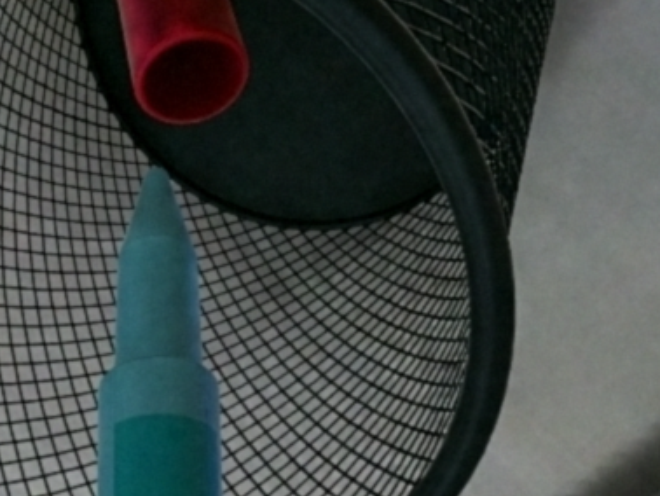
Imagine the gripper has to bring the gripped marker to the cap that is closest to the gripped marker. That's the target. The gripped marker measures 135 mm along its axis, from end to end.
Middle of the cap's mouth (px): (192, 80)
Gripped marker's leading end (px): (156, 173)
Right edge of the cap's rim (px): (240, 66)
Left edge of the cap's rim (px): (144, 94)
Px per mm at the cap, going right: 7.1
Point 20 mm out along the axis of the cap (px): (218, 187)
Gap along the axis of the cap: 11.6 mm
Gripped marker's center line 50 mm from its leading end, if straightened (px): (224, 471)
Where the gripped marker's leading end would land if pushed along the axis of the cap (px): (142, 113)
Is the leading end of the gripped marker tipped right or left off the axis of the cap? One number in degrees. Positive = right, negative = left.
10
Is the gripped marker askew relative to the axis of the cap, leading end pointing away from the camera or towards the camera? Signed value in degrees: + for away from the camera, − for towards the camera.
-1
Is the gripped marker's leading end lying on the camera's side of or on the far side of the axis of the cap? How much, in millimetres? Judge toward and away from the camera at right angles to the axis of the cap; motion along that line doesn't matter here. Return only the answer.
Far side, 3.3 mm
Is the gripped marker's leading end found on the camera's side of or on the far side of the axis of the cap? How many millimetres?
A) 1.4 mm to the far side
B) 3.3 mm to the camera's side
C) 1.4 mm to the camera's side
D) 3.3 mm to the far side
D
